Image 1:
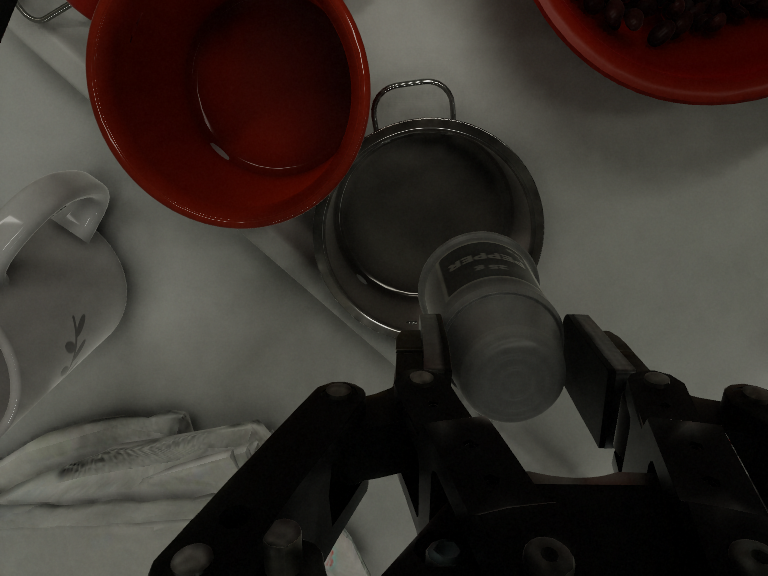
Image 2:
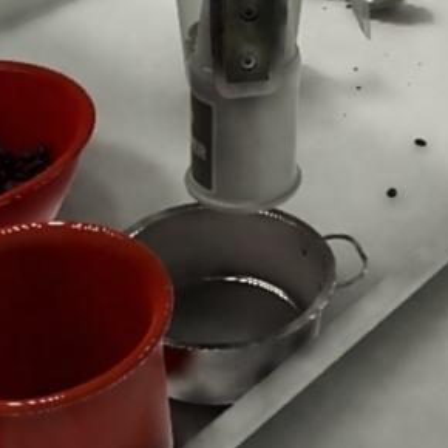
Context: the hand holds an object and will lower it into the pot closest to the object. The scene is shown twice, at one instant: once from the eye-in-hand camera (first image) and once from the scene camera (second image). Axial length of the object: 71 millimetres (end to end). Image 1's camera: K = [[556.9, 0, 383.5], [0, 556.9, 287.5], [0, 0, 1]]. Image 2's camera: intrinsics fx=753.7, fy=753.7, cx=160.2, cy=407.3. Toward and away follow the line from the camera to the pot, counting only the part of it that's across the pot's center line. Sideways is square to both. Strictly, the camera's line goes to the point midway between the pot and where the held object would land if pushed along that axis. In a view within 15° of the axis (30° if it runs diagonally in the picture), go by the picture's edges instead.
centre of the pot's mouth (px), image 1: (428, 238)
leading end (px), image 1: (477, 288)
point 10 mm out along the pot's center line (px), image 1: (429, 244)
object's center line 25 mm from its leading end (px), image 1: (488, 314)
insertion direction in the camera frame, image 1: [0.01, -0.35, 0.94]
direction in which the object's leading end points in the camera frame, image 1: [0.02, -0.36, 0.93]
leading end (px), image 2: (242, 181)
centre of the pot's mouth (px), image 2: (214, 267)
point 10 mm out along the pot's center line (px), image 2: (214, 247)
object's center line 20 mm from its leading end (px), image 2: (243, 134)
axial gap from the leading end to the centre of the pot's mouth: 28 mm
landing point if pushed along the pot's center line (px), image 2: (242, 240)
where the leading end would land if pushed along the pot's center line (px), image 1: (468, 265)

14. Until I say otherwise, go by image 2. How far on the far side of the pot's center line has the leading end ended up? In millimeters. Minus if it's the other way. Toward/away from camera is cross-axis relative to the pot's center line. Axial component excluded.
18
